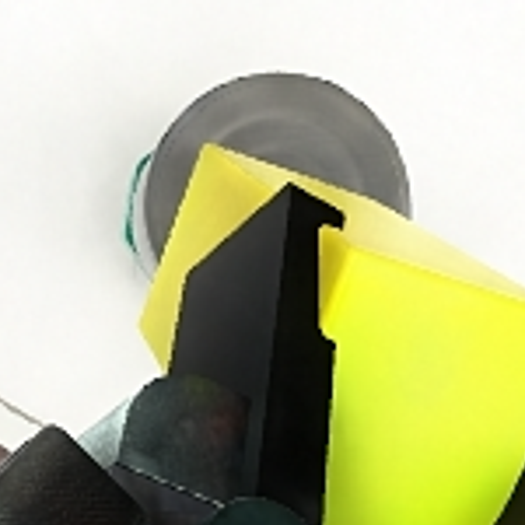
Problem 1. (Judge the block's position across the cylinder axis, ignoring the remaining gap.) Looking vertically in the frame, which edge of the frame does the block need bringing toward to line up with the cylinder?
The top edge
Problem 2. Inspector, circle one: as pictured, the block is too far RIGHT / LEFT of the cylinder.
Left
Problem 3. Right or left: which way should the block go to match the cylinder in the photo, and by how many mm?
Right, 4.2 mm
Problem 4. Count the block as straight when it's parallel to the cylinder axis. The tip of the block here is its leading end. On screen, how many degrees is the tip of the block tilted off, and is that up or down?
15°, up
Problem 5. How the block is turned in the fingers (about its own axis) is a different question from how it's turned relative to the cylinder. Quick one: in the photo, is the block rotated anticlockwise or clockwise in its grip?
It's rotated anticlockwise in its grip.
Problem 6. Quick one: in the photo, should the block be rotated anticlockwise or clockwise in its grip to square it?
It should be rotated clockwise in its grip.
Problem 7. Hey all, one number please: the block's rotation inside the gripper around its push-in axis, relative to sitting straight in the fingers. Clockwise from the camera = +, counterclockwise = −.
-10°
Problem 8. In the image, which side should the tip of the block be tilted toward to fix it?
Right
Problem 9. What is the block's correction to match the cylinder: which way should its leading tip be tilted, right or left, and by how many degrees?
Right, 8 degrees
